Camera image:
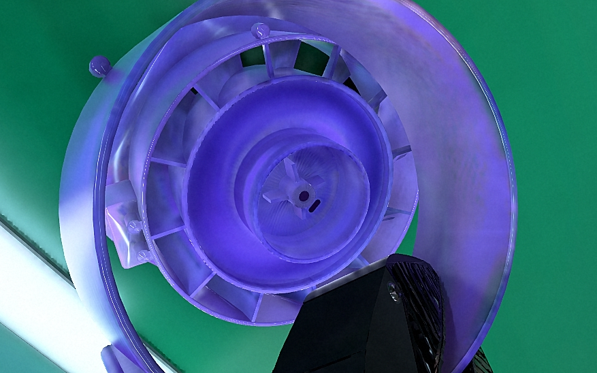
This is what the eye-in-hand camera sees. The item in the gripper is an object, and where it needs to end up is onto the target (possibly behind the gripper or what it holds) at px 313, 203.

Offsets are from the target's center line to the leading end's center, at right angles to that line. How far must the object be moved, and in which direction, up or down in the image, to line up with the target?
12.8 mm down
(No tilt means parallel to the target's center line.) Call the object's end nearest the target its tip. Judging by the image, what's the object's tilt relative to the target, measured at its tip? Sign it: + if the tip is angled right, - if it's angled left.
-3.8°
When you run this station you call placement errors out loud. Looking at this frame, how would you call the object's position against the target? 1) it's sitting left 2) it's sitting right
1
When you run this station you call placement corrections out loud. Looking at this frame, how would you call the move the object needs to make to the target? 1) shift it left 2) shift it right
2
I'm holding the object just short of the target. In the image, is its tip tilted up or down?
Down
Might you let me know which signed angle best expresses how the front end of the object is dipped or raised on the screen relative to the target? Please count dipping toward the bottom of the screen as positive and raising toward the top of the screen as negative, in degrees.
+17.8°
